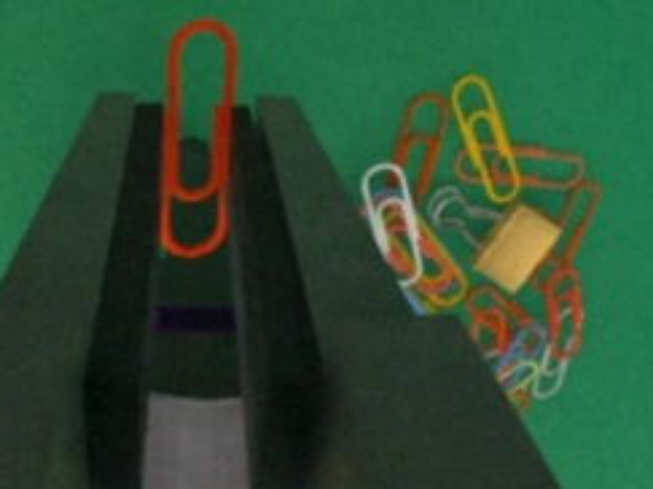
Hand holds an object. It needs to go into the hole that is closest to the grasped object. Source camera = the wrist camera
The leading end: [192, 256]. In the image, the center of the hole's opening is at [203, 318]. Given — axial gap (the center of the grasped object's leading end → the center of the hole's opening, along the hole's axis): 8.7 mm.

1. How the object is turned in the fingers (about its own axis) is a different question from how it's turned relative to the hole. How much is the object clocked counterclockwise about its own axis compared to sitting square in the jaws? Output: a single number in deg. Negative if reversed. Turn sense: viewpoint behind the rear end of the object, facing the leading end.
15

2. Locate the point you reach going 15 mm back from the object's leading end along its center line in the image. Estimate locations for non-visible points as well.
[196, 135]

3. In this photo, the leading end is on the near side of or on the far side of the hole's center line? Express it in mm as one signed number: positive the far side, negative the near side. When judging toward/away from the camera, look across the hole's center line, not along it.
0

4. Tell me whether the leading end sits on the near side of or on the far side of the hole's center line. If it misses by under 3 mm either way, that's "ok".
ok

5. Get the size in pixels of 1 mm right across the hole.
8.4

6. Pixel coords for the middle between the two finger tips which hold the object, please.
[194, 155]

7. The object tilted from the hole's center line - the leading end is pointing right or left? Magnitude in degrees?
0°

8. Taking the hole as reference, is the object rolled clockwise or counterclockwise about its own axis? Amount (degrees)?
Counterclockwise, 13°

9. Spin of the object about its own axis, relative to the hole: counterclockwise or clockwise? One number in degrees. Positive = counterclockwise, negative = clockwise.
13

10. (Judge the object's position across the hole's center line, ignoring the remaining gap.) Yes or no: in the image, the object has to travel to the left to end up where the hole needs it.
No

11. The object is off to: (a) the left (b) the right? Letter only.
a

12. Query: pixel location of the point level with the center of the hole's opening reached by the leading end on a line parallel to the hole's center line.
[189, 317]

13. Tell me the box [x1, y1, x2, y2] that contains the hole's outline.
[155, 307, 252, 329]
